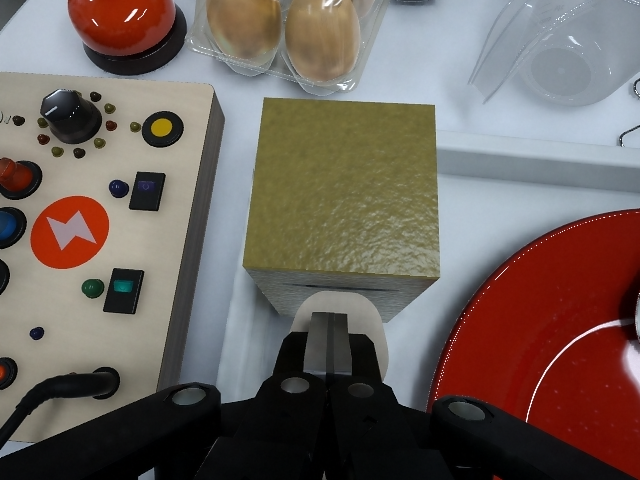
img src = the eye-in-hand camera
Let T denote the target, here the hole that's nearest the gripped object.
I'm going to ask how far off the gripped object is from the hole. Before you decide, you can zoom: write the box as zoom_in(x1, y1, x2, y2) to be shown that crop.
zoom_in(240, 200, 450, 410)
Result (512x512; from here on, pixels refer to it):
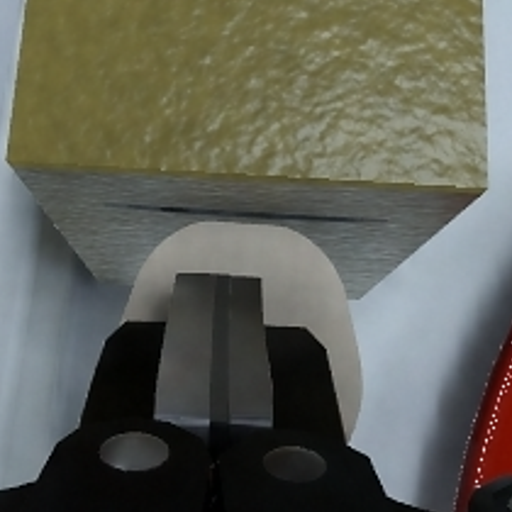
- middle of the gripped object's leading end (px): (244, 224)
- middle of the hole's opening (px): (244, 214)
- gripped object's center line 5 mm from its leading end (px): (241, 262)
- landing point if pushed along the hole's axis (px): (245, 205)
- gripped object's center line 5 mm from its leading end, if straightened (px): (242, 262)

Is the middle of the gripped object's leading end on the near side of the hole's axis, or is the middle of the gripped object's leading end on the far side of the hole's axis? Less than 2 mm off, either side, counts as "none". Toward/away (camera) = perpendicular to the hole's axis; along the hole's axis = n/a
near side
